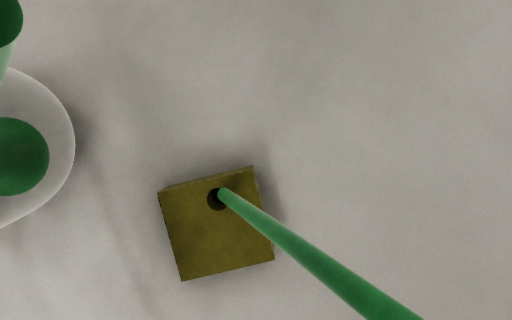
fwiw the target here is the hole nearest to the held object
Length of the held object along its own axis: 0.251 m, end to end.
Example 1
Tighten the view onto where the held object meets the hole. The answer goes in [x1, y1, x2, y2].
[160, 140, 260, 240]
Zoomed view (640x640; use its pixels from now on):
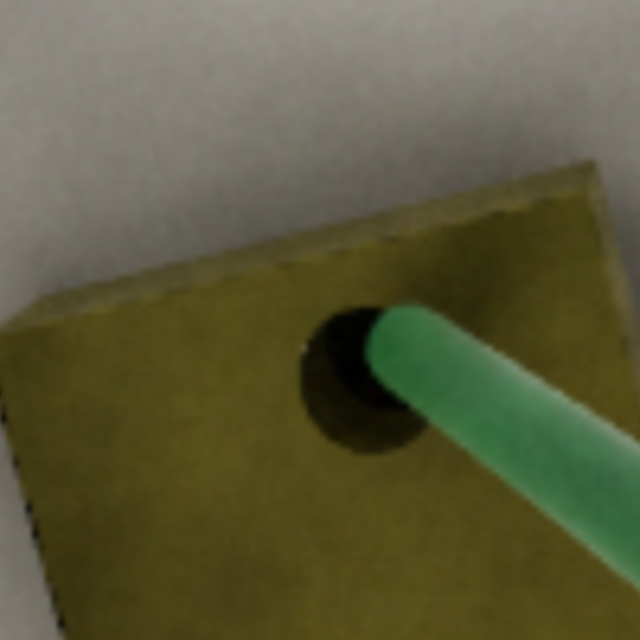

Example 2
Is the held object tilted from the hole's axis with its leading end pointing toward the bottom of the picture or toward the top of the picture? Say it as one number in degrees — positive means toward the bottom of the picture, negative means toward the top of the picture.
-1

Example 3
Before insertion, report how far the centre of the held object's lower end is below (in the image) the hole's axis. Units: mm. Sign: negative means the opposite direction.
-3.5

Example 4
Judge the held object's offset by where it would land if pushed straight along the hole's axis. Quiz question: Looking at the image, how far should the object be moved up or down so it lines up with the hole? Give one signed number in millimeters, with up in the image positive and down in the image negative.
-3.5 mm

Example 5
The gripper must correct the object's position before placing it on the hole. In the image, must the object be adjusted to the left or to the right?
To the left

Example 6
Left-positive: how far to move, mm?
3.9 mm

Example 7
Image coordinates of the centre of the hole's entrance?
[369, 380]

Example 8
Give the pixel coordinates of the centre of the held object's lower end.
[409, 349]

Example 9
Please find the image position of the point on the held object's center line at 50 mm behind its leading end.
[589, 484]

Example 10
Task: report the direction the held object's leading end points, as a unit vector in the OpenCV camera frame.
[-0.33, -0.11, 0.94]

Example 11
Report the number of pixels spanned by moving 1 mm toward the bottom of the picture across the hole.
11.0

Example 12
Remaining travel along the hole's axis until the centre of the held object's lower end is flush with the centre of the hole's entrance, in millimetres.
Hard to tell from nearly end-on: probably 0 to 23 mm. A look from the side would help.

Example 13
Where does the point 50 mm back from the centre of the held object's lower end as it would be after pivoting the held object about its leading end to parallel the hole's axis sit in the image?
[332, 487]

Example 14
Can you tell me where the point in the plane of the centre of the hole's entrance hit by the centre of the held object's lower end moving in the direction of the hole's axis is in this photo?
[413, 342]
